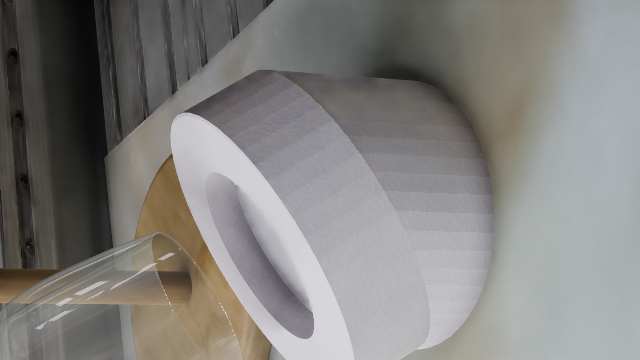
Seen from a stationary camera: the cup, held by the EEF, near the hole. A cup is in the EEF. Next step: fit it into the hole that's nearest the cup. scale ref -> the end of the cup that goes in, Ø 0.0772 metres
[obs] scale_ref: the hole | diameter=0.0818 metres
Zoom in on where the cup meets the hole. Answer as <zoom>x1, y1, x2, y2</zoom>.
<zoom>70, 70, 360, 360</zoom>
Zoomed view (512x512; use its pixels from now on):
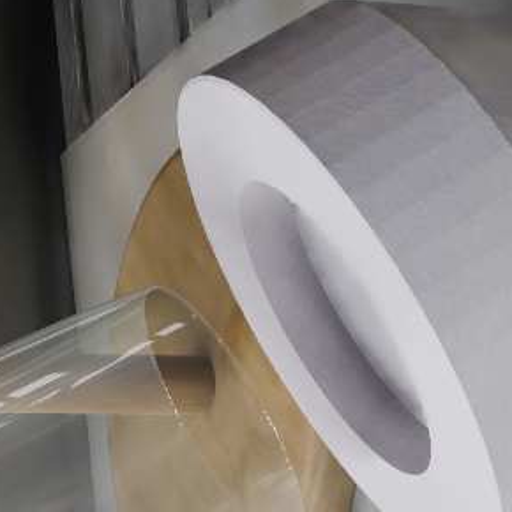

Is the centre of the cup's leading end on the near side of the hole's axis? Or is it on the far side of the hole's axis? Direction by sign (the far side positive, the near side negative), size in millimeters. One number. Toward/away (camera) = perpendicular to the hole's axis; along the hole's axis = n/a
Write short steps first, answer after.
Leading end at (224, 417), hole at (333, 328)
Gap along the axis ≈ 31.5 mm
Pushed straight in, it lands at (331, 352)
Its miss has a component of 13.7 px to the far side
Scale that way ≈ 1.1 px/mm
Offset = 13.7 / 1.1 = 12.5 mm
Final answer: +12.5

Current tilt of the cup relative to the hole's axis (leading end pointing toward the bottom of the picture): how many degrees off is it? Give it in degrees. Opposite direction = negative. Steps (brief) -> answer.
Leading end at (224, 417)
30 mm back along its center line: (118, 478)
If it were straight, that would be at (119, 481)
The difference has a component of 3.2 px toward the top of the picture
At about 4.19 px/mm, that's 3.2 / 4.19 = 0.8 mm
Its rear end leans asin(0.8 / 30) = 2° that way, so its leading end points toward the bottom of the picture
Final answer: +2

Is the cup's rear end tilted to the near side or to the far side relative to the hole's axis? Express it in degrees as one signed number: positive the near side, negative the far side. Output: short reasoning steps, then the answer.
Leading end at (224, 417)
30 mm back along its center line: (118, 478)
If it were straight, that would be at (119, 481)
The difference has a component of 0.9 px to the near side
At about 0.83 px/mm, that's 0.9 / 0.83 = 1.1 mm
Its rear end leans asin(1.1 / 30) = 2° that way, so its leading end points to the far side
Final answer: +2

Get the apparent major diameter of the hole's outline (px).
339 px

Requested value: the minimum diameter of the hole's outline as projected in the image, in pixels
92 px

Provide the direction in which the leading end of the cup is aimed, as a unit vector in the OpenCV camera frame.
[0.82, -0.46, 0.35]

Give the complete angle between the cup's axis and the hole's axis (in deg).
3 degrees
